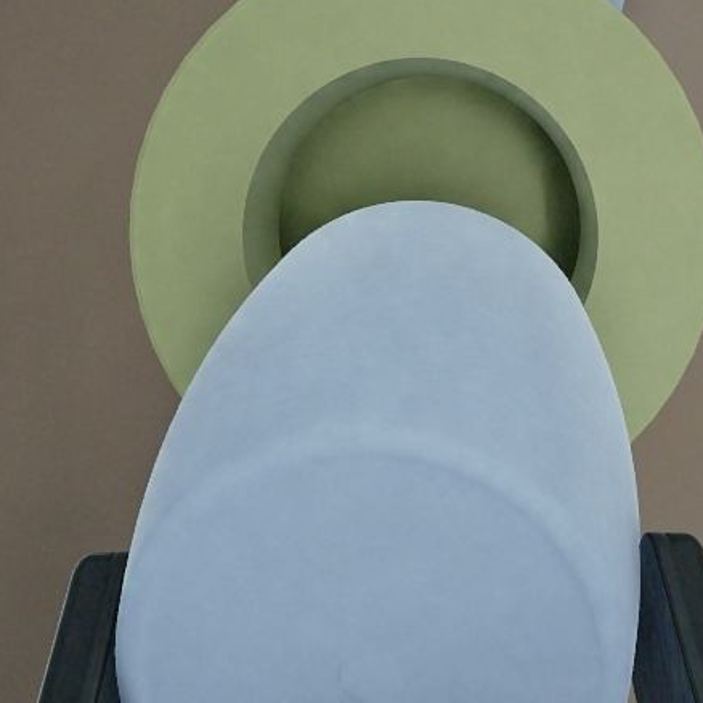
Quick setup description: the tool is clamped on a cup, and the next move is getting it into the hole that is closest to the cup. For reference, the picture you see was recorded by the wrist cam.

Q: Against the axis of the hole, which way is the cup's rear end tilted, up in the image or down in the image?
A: down
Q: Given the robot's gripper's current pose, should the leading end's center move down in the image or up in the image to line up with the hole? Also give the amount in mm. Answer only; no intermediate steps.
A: up, 30.4 mm
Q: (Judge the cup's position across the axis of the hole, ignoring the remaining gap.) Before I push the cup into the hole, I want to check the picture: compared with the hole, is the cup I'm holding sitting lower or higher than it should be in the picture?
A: lower
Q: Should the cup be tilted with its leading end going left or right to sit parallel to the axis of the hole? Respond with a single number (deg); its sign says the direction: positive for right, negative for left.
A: 1.4
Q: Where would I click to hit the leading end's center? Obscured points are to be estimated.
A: (417, 379)
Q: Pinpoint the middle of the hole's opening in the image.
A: (418, 237)
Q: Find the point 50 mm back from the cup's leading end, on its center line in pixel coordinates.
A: (402, 468)
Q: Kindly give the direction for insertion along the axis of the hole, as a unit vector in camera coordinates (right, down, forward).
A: [0.06, -0.07, 1.00]
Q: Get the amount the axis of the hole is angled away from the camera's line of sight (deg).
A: 5.4 deg
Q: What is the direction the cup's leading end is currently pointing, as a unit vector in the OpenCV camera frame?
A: [0.04, -0.14, 0.99]
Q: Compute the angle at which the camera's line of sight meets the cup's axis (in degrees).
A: 16.8 deg
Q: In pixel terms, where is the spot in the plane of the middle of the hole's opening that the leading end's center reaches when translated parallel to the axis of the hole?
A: (419, 373)
